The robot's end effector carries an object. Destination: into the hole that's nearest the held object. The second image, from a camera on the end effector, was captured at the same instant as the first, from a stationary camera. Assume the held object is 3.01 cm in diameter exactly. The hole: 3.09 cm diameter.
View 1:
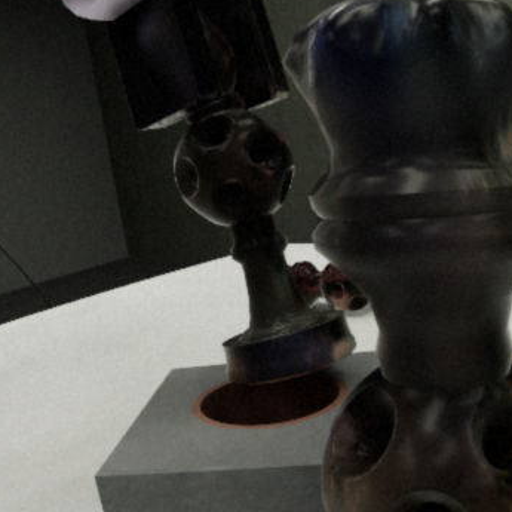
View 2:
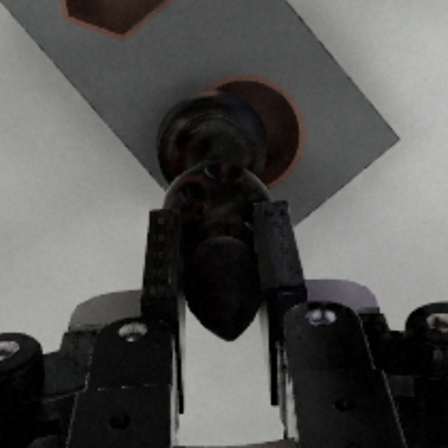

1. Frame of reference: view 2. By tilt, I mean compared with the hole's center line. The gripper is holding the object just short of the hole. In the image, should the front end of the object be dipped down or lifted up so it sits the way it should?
down
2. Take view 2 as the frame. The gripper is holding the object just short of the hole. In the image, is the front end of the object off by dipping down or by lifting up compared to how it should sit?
up
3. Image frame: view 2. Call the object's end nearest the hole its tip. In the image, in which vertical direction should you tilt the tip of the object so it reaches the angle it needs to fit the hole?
Down
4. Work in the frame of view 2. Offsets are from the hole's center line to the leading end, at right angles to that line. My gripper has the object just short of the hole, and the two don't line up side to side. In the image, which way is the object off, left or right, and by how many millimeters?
Left, 9 mm
